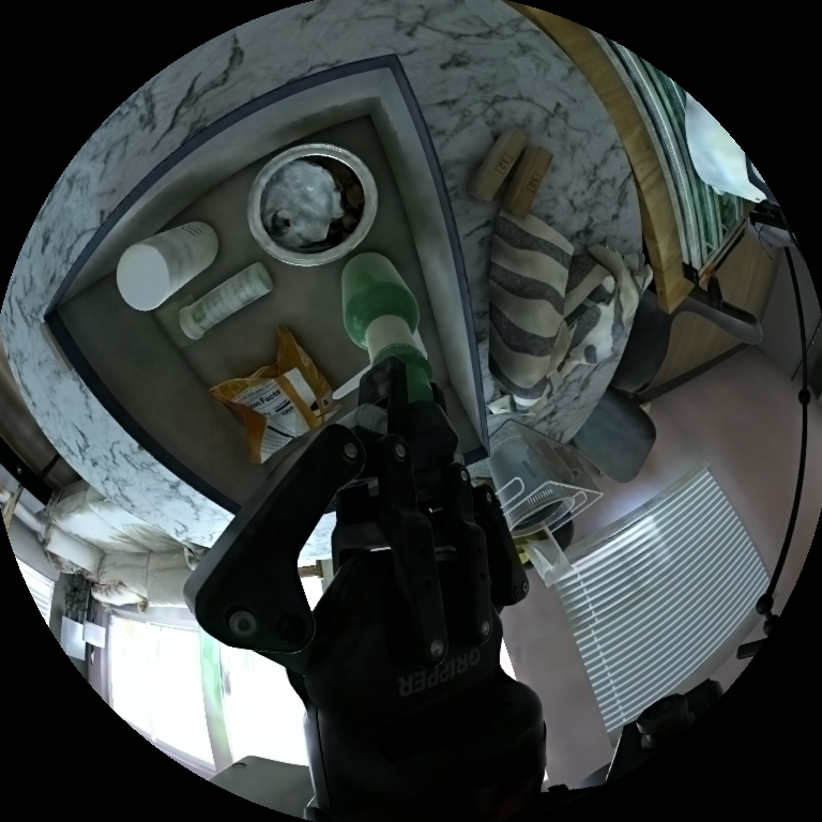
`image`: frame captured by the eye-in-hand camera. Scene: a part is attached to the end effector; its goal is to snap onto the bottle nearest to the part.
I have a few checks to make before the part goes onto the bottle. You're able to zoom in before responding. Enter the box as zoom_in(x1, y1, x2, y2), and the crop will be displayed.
zoom_in(360, 350, 470, 460)
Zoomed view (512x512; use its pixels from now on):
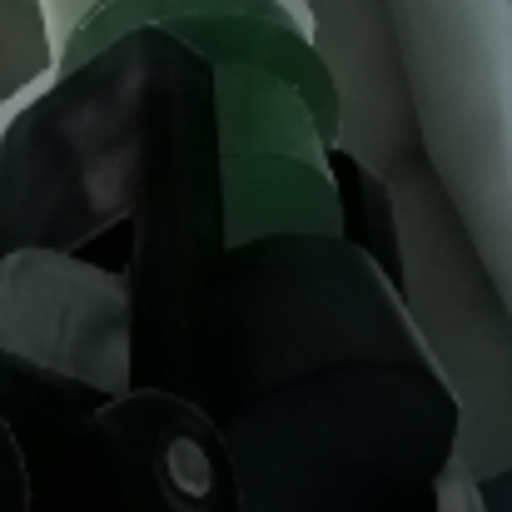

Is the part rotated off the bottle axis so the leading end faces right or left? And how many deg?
4 degrees left

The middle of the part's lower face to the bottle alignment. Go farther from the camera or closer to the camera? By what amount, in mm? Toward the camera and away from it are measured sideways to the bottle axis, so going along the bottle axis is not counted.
2.3 mm closer

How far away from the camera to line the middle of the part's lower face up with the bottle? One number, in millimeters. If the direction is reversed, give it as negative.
-2.3
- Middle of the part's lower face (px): (266, 335)
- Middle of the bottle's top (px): (234, 244)
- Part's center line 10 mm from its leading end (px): (304, 421)
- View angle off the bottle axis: 43 degrees
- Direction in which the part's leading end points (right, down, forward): [-0.28, -0.65, 0.71]
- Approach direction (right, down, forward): [-0.22, -0.67, 0.71]
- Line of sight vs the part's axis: 47 degrees
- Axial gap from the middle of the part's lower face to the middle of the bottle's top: 9.3 mm
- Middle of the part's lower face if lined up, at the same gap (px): (259, 318)
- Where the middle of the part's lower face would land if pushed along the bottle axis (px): (242, 261)
